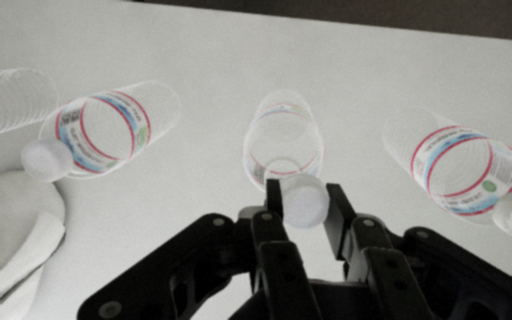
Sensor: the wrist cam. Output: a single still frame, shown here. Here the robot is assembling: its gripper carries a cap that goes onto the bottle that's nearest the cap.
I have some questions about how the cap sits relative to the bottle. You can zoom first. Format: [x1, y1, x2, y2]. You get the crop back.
[240, 130, 350, 240]
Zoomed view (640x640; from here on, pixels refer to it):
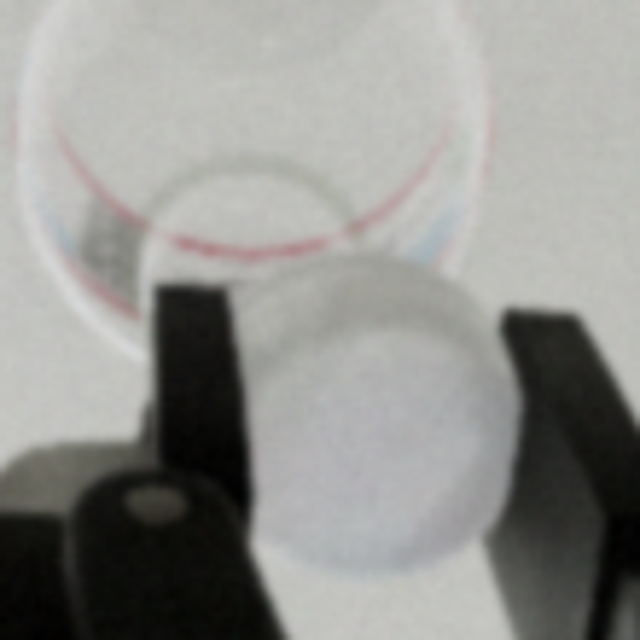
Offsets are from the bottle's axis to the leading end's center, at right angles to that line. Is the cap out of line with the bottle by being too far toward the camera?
Yes
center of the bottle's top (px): (247, 314)
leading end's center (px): (354, 391)
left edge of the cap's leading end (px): (200, 400)
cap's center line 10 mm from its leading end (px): (367, 442)
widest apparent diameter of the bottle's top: 215 px
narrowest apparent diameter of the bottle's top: 192 px
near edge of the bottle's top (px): (241, 214)
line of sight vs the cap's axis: 27°
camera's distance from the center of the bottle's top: 19.0 cm
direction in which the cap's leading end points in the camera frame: [0.03, -0.34, 0.94]
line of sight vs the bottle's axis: 25°
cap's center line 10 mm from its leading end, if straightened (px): (360, 444)
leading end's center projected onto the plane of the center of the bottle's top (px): (344, 292)
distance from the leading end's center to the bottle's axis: 10 mm
